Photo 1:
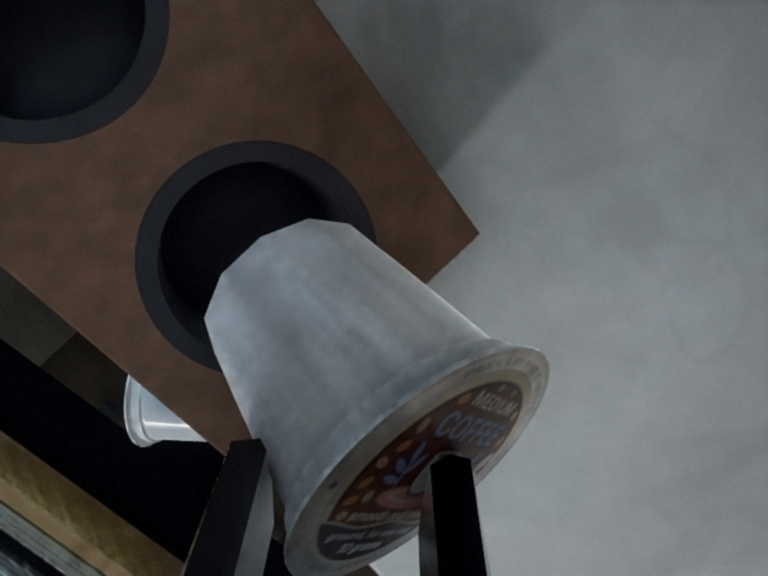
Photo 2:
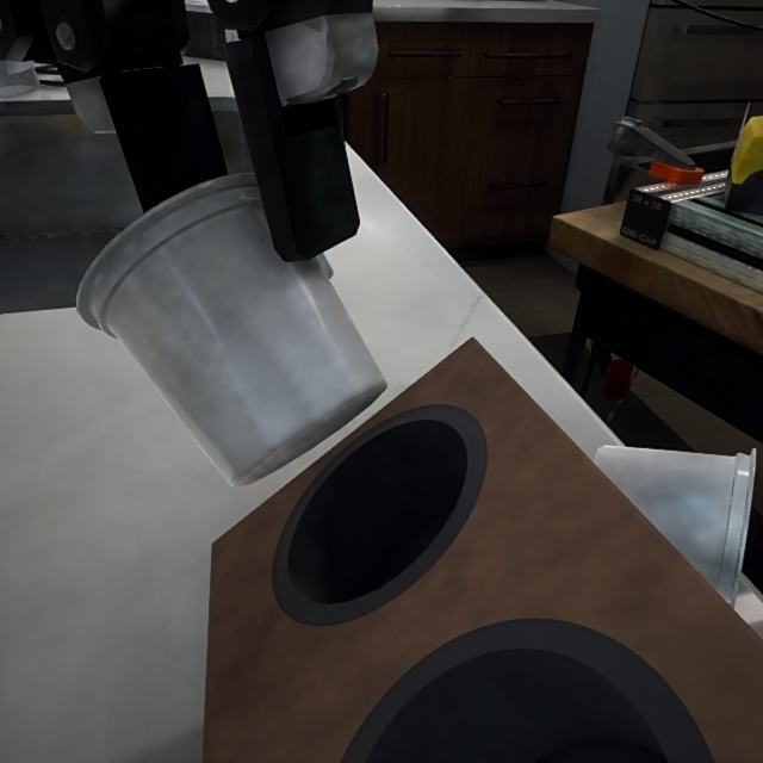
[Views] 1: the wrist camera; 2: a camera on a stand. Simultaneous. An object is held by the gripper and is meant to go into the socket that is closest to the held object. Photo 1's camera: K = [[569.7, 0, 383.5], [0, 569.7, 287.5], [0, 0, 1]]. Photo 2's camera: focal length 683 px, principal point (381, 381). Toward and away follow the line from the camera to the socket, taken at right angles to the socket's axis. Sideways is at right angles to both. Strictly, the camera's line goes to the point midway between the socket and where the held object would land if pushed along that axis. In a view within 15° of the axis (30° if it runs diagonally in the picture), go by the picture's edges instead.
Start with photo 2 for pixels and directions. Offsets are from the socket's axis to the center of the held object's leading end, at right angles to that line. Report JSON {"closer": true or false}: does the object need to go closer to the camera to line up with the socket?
{"closer": true}
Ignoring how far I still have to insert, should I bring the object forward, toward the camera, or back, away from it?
I should bring it forward.
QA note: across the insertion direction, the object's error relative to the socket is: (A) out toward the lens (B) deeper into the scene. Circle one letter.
B
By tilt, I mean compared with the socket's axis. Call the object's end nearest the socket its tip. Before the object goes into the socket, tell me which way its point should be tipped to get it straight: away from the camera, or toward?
Away
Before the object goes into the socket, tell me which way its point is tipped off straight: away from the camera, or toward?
Toward
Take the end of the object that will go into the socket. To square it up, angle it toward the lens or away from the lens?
Away from the lens
